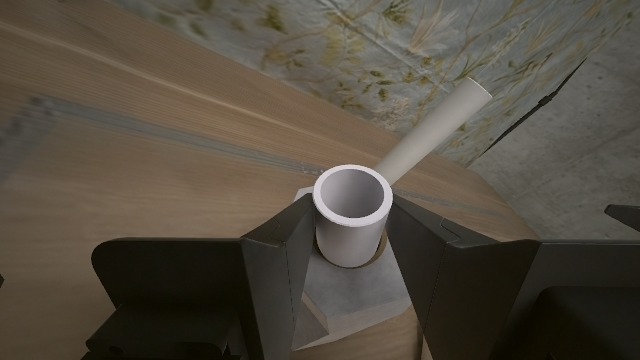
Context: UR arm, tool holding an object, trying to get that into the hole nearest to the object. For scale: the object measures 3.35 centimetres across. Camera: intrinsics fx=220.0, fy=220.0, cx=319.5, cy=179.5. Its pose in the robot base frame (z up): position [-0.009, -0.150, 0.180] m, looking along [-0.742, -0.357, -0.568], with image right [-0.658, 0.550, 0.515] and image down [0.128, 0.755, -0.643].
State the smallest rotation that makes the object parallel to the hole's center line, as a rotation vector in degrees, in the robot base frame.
[1, 1, 0]
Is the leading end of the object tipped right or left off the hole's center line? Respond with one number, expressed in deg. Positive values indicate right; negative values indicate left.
-1
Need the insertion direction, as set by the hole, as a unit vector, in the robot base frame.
[-0.50, 0.28, -0.82]
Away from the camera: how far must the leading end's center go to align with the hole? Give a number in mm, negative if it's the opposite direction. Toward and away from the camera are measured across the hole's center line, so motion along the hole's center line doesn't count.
5.7
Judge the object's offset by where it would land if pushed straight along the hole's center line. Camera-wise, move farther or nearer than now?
Farther
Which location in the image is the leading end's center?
(347, 237)
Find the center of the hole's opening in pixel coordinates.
(348, 230)
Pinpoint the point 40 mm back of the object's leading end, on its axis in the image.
(351, 192)
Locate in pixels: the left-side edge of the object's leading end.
(317, 234)
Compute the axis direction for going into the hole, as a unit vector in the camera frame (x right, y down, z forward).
[0.06, 0.67, 0.74]
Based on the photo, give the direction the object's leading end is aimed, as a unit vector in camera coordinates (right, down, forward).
[0.04, 0.67, 0.74]
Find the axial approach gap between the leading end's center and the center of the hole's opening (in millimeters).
2.6 mm
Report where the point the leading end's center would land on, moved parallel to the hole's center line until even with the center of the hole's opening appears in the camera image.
(346, 239)
